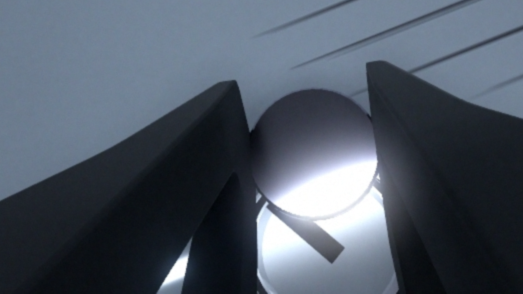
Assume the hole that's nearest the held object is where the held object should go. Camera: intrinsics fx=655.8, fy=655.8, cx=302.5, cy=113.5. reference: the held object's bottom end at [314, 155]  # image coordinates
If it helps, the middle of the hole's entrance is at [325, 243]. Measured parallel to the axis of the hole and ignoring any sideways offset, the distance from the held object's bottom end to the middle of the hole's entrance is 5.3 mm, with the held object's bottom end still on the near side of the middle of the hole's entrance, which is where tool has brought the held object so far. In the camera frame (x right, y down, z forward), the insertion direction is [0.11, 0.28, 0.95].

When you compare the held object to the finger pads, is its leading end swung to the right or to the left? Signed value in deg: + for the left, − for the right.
0
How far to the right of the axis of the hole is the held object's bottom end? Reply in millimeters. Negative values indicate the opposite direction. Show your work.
Leading end at [314, 155], hole at [325, 243]
Gap along the axis ≈ 5.3 mm
Pushed straight in, it lands at [317, 162]
Its miss has a component of 7.3 px to the left
Scale that way ≈ 6.36 px/mm
Offset = 7.3 / 6.36 = 1.1 mm
Final answer: -1.1
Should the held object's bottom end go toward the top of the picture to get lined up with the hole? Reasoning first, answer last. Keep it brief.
Leading end at [314, 155], hole at [325, 243]
Gap along the axis ≈ 5.3 mm
Pushed straight in, it lands at [317, 162]
Its miss has a component of 81.0 px toward the top of the picture
Scale that way ≈ 6.36 px/mm
Offset = 81.0 / 6.36 = 12.7 mm
Final answer: No
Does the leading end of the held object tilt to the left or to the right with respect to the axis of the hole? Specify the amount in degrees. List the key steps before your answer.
Leading end at [314, 155]
10 mm back along its center line: [308, 139]
If it were straight, that would be at [308, 139]
The difference has a component of 0.0 px to the left
At about 7.25 px/mm, that's 0.0 / 7.25 = 0.0 mm
Its upper end leans asin(0.0 / 10) = 0° that way
Final answer: 0°
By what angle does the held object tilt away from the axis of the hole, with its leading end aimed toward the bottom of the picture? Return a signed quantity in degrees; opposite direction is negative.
0
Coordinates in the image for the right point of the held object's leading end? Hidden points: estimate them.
[381, 154]
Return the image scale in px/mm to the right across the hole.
6.5
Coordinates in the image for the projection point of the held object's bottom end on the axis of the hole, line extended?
[323, 240]
